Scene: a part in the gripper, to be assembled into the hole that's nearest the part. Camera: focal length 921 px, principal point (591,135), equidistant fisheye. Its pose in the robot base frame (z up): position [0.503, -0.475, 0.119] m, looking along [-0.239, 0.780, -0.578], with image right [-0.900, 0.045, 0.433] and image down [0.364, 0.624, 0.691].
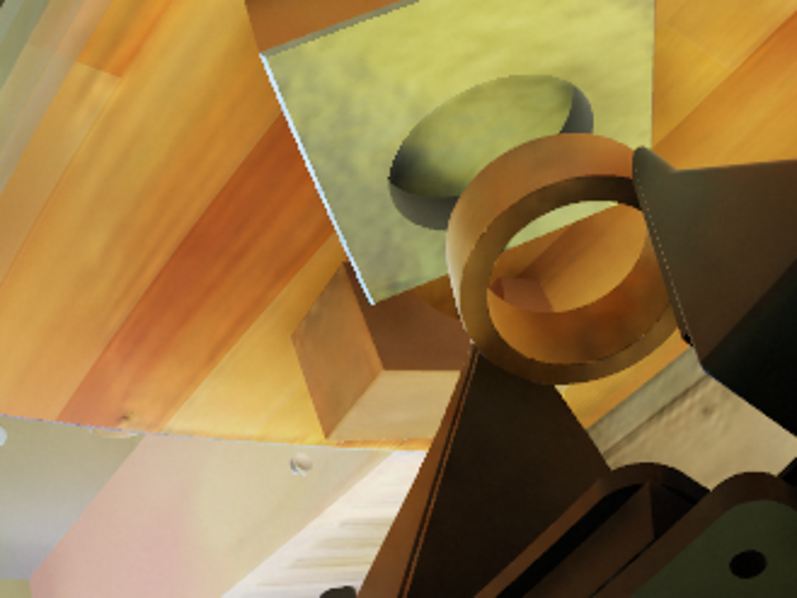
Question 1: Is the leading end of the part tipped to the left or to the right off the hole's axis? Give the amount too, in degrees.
2° right

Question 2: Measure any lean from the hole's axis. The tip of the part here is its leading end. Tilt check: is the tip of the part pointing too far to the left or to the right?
right

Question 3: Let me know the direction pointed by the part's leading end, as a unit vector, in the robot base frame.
[-0.12, 0.41, -0.90]

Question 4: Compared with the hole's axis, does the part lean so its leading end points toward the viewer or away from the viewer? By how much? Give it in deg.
25° away

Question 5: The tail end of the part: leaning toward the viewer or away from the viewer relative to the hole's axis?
toward

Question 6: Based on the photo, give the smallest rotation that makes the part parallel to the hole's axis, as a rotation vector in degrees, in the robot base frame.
[-24, -7, 0]

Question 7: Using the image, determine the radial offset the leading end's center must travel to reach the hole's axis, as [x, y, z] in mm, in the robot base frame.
[3.6, 1.0, 0.0]

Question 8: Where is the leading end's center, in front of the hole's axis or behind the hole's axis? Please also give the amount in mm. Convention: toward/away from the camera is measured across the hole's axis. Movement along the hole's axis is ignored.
0.4 mm in front

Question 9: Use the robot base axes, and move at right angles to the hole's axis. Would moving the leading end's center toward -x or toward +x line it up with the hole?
+x

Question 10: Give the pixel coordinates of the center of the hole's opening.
(494,158)

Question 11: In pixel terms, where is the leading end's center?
(561,238)

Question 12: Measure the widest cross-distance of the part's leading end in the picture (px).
232

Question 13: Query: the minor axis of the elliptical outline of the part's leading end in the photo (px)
192

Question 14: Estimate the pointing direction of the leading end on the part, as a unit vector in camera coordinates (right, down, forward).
[-0.27, -0.41, 0.87]

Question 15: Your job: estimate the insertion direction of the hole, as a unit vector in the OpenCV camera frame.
[-0.43, -0.69, 0.58]

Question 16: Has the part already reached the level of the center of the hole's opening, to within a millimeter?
no

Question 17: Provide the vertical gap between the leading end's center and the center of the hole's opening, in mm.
22.2

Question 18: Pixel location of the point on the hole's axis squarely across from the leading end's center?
(542,250)

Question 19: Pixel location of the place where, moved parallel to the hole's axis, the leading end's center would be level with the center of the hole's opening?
(511,147)

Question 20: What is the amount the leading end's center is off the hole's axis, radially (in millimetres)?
3.7
